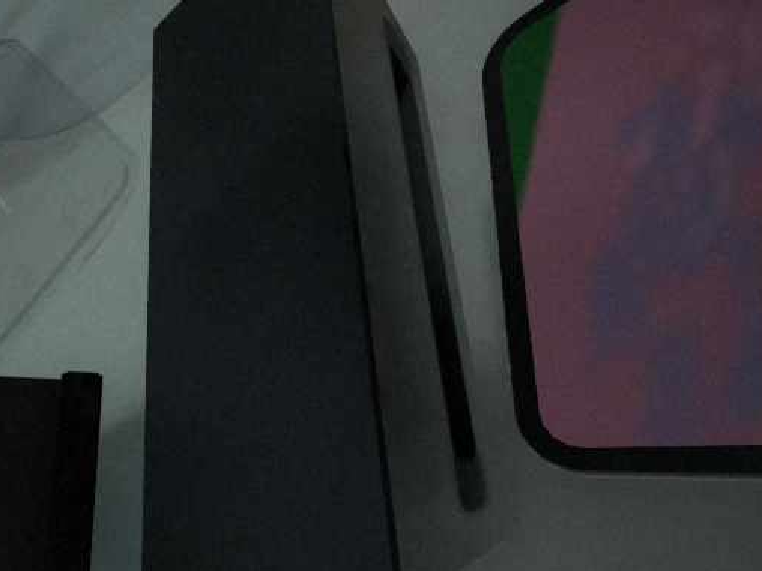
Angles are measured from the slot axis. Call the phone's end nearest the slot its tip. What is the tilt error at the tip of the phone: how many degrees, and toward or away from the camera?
9° away from the camera
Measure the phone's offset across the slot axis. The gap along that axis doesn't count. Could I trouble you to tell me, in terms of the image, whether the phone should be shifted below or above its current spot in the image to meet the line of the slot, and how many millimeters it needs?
Above, 5.5 mm
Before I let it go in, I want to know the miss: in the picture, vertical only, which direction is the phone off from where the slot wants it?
Down
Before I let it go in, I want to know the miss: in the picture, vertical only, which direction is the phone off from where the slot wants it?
Down
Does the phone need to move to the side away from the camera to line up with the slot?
No
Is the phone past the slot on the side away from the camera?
Yes
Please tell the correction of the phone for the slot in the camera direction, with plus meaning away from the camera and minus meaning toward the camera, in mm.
-3.2 mm
